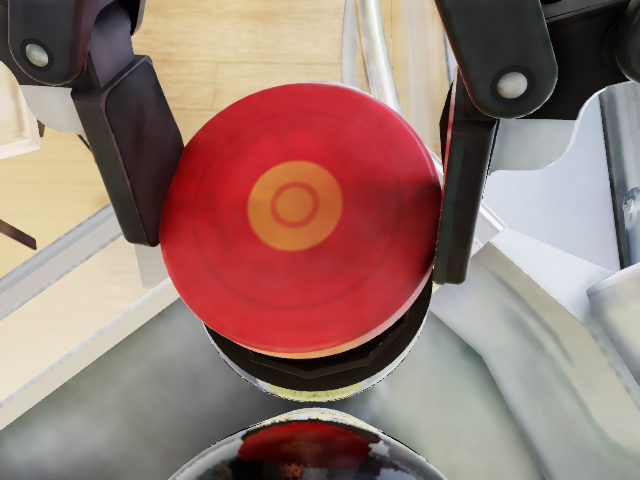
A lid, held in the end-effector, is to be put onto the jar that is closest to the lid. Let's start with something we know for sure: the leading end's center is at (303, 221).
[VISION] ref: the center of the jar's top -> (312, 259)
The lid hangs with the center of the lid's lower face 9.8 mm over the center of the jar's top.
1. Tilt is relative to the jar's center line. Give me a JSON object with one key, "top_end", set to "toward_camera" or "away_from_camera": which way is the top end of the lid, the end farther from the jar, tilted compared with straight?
{"top_end": "away_from_camera"}
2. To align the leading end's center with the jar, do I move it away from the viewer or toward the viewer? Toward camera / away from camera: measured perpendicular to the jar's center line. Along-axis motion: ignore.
toward
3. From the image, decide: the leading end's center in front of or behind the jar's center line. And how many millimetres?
behind, 7.1 mm
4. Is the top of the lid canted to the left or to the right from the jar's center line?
left
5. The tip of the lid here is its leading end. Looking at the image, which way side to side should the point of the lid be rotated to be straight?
Left
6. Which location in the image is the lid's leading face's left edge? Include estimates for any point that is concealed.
(174, 242)
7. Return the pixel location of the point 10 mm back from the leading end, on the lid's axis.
(295, 206)
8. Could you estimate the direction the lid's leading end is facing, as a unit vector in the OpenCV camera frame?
[0.14, 0.30, 0.94]
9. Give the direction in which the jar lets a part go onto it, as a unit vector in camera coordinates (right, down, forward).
[0.01, 0.28, 0.96]
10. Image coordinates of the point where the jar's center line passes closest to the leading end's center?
(311, 249)
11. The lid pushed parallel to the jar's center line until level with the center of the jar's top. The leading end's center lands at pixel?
(304, 233)
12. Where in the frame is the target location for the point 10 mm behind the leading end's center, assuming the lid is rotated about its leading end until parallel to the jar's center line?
(301, 207)
